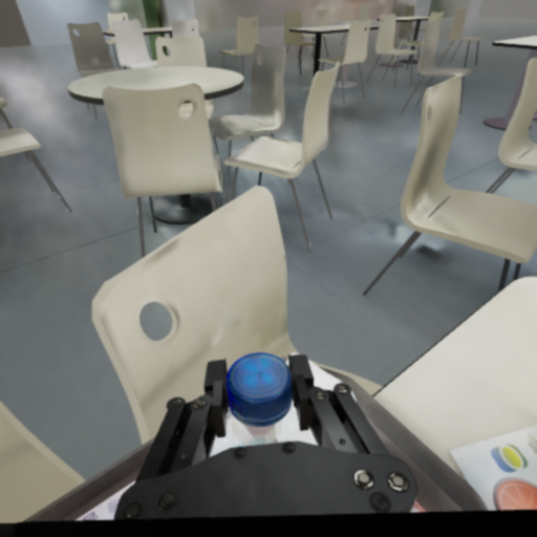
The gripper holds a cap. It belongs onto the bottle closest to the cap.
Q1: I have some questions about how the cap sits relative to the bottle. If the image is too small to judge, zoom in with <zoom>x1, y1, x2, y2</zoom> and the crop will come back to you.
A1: <zoom>190, 350, 310, 470</zoom>
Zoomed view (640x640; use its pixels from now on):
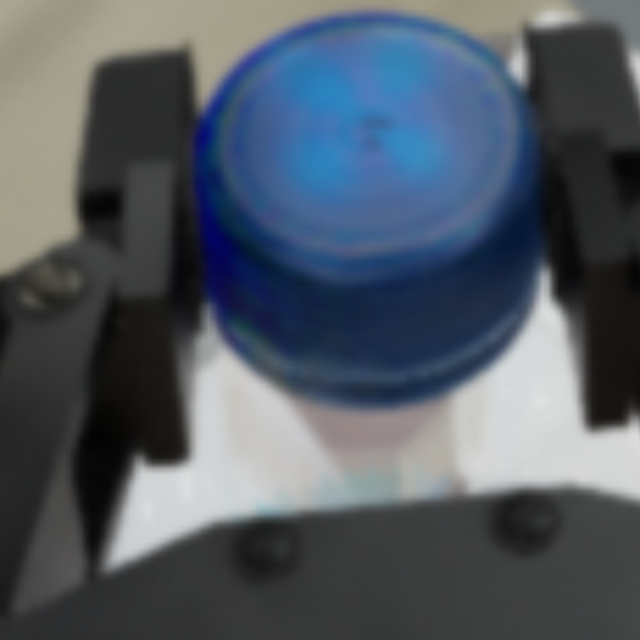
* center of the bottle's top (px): x=354, y=335
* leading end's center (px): x=373, y=261
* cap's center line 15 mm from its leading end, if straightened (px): x=369, y=164
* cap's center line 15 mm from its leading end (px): x=367, y=147
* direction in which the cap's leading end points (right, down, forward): [0.02, 0.86, 0.52]
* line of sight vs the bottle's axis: 30°
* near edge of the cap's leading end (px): x=380, y=414
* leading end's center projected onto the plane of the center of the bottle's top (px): x=375, y=316
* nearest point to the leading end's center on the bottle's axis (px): x=351, y=280
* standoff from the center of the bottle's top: 9.3 mm

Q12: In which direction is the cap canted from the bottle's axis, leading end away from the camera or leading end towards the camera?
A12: towards

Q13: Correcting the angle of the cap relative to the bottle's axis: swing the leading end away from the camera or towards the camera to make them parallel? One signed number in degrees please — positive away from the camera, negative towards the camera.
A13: +7

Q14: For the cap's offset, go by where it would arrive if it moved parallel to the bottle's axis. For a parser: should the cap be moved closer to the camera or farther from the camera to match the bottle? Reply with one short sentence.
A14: It should be moved closer to the camera.

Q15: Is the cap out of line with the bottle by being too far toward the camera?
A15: No
